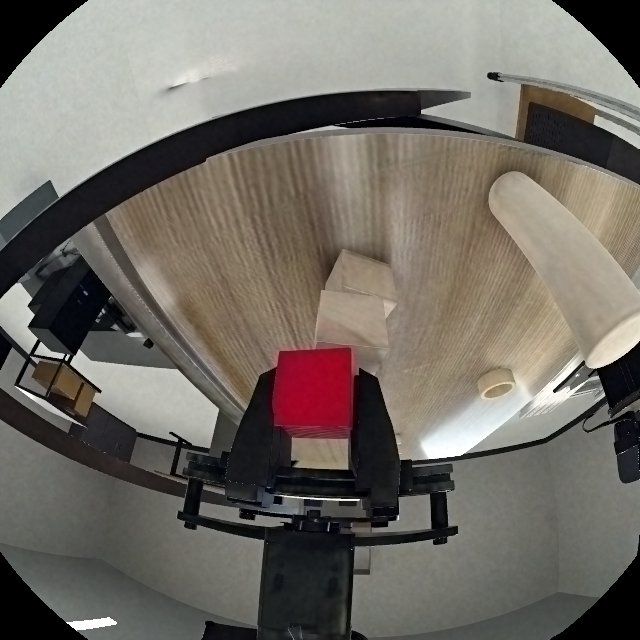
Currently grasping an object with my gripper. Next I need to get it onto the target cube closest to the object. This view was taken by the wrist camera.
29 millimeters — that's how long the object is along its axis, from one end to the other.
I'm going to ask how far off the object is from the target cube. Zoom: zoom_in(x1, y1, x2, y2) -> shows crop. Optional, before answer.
zoom_in(230, 270, 430, 470)
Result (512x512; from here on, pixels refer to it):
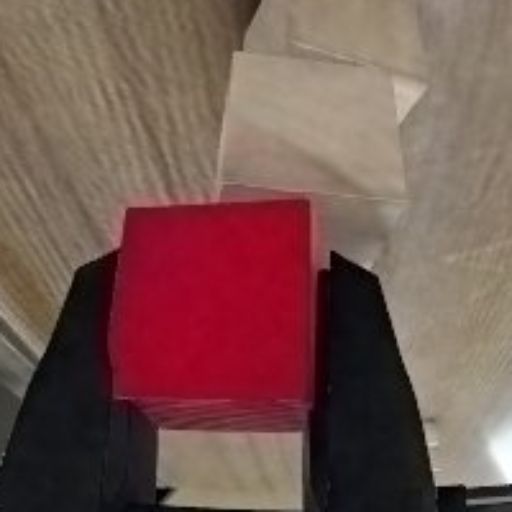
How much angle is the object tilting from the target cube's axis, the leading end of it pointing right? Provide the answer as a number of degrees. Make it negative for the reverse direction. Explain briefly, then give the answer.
Leading end at [234, 242]
20 mm back along its center line: [227, 359]
If it were straight, that would be at [225, 354]
The difference has a component of 1.6 px right
At about 6.59 px/mm, that's 1.6 / 6.59 = 0.2 mm
Its rear end leans asin(0.2 / 20) = 1° that way, so its leading end points left
Answer: -1
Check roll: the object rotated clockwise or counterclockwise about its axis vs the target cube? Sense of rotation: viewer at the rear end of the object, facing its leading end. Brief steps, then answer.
Across its leading end, its midline runs from [152, 245] to [320, 237]
Matched to the target cube, that would run from [147, 234] to [319, 248]
So it's rolled about 18° counterclockwise
Answer: counterclockwise
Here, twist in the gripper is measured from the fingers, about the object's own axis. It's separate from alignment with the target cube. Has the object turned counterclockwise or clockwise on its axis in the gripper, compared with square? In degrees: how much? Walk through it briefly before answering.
Across its leading end, its midline runs from [152, 245] to [320, 237]
Square in the fingers, that would run from [148, 239] to [320, 243]
So it's rolled about 10° counterclockwise
Answer: 10° counterclockwise
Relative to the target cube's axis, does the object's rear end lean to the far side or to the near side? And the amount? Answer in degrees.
7° to the far side
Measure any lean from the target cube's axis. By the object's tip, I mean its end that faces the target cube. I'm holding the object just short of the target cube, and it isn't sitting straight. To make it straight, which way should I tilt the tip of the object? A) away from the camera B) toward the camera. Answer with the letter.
A
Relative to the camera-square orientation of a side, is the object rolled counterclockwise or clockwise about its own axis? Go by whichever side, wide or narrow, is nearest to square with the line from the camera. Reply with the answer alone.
counterclockwise
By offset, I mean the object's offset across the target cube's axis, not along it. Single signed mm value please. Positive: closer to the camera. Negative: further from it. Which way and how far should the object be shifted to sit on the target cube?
-3.9
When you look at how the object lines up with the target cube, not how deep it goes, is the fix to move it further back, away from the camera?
Yes
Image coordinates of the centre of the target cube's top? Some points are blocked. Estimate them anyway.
[299, 242]
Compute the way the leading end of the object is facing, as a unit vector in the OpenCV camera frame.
[0.05, -0.84, 0.55]
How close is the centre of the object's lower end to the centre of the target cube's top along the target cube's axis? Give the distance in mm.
2.9 mm
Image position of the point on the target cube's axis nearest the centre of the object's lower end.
[299, 256]
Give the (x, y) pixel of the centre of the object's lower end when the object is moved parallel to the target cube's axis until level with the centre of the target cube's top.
[235, 227]
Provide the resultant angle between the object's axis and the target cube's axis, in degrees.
7
